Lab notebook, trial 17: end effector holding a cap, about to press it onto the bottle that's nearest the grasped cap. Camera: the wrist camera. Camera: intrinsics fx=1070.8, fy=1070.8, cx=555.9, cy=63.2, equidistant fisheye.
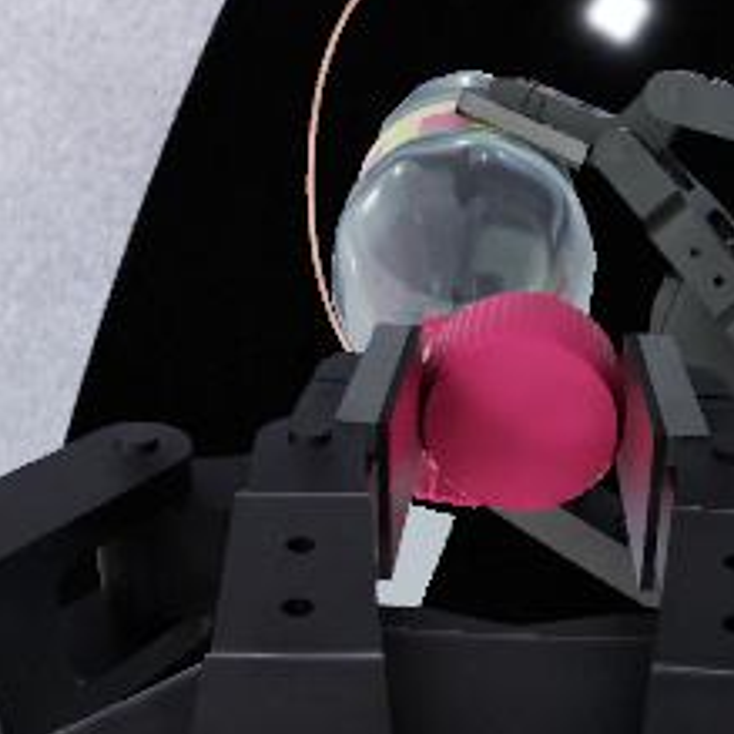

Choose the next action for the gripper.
Swing the cap's back end 4° right, pivoting on its leading end. Move the cap 10.4 mm left and 11.9 mm away from the camera. Then guide it straight on.
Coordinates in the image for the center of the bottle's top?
(459, 443)
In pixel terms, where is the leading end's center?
(522, 383)
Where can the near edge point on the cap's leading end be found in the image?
(518, 291)
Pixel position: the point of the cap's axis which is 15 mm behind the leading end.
(520, 425)
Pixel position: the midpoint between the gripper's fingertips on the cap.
(521, 408)
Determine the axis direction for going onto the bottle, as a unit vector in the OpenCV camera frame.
[-0.08, -0.13, 0.99]
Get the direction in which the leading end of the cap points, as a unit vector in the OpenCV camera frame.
[-0.01, -0.11, 0.99]
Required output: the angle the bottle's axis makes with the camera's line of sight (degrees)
28°
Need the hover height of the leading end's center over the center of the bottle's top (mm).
3.9 mm
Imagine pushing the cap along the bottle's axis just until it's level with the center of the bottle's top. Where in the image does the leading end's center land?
(521, 373)
